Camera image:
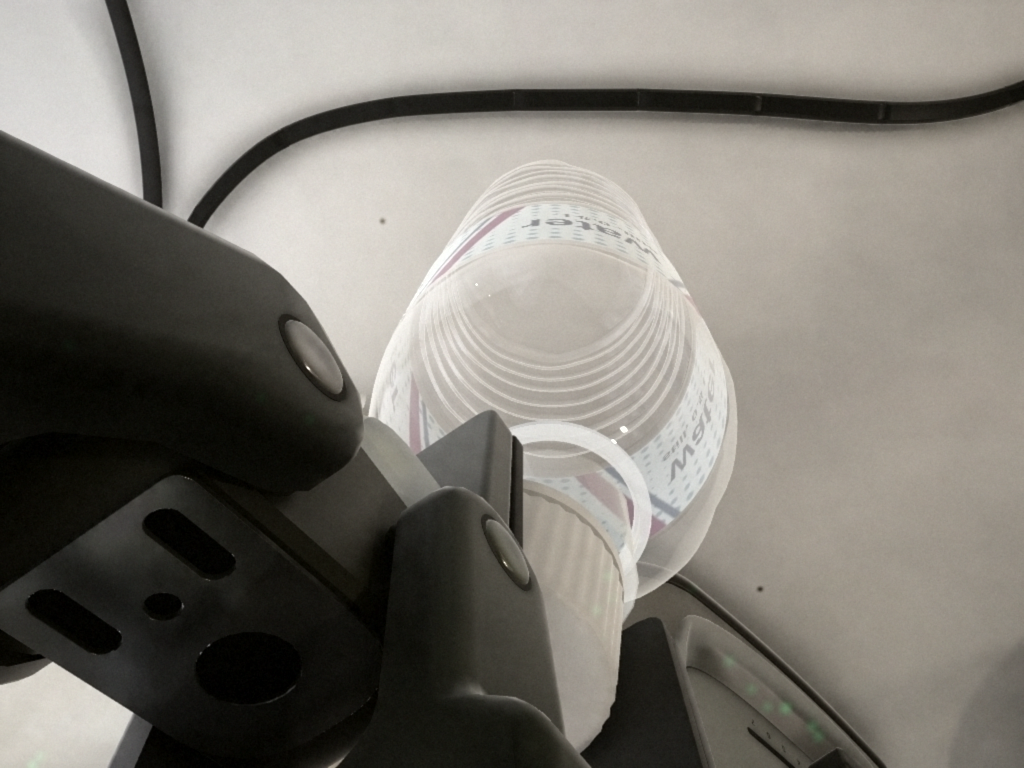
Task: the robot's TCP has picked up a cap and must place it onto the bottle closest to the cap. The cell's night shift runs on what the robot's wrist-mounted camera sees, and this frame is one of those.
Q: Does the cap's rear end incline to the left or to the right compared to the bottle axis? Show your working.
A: Leading end at [507, 581]
10 mm back along its center line: [494, 631]
If it were straight, that would be at [503, 631]
The difference has a component of 9.1 px to the left
At about 9.21 px/mm, that's 9.1 / 9.21 = 1.0 mm
Its rear end leans asin(1.0 / 10) = 6° that way, so its leading end points to the right
Answer: Left

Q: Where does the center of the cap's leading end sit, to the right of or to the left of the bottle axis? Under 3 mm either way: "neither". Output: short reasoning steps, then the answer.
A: Leading end at [507, 581], bottle at [547, 581]
Gap along the axis ≈ 3.9 mm
Pushed straight on, it lands at [509, 563]
Its miss has a component of 39.0 px to the left
Scale that way ≈ 8.14 px/mm
Offset = 39.0 / 8.14 = 4.8 mm
Answer: Left

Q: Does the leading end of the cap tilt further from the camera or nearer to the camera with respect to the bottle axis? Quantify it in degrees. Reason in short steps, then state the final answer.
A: If it were straight, the cap would be seen about 32° from end-on
It's seen about 34° from end-on
Its rear end leans 34 - 32 = 2° further from the camera, so its leading end points nearer to the camera
Answer: Nearer, 2°

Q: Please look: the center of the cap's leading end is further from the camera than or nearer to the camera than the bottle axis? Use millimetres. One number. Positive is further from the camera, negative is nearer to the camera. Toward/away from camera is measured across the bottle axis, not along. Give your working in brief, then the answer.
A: Leading end at [507, 581], bottle at [547, 581]
Gap along the axis ≈ 3.9 mm
Pushed straight on, it lands at [509, 563]
Its miss has a component of 15.7 px nearer to the camera
Scale that way ≈ 7.07 px/mm
Offset = 15.7 / 7.07 = 2.2 mm
Answer: -2.2
